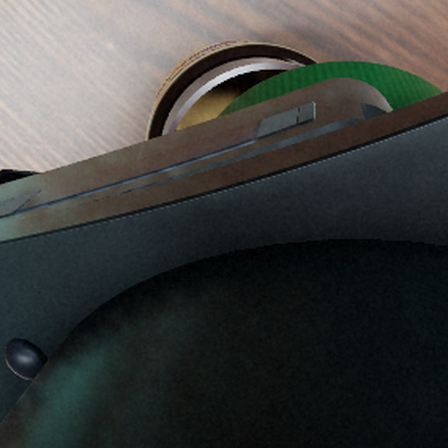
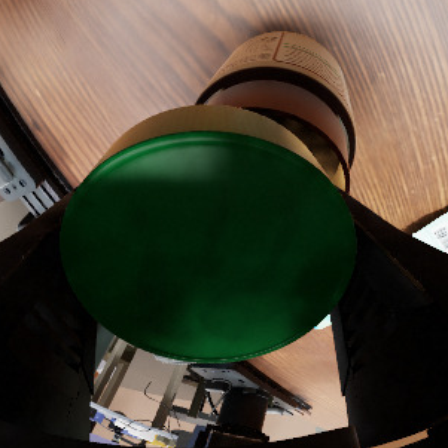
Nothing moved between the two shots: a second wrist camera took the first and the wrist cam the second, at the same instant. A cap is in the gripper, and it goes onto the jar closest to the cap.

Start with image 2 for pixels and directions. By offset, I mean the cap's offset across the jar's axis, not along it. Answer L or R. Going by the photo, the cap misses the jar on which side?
L
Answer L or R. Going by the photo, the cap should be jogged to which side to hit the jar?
R
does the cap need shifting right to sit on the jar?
yes
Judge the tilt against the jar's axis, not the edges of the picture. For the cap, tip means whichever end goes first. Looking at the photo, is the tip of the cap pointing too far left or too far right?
It's pointing too far left.
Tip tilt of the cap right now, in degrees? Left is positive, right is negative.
+12°
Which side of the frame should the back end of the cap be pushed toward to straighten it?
Left
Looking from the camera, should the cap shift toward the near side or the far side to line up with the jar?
Far side
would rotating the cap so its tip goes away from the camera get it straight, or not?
no
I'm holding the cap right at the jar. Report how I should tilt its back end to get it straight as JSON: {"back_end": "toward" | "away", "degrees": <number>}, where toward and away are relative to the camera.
{"back_end": "away", "degrees": 19}
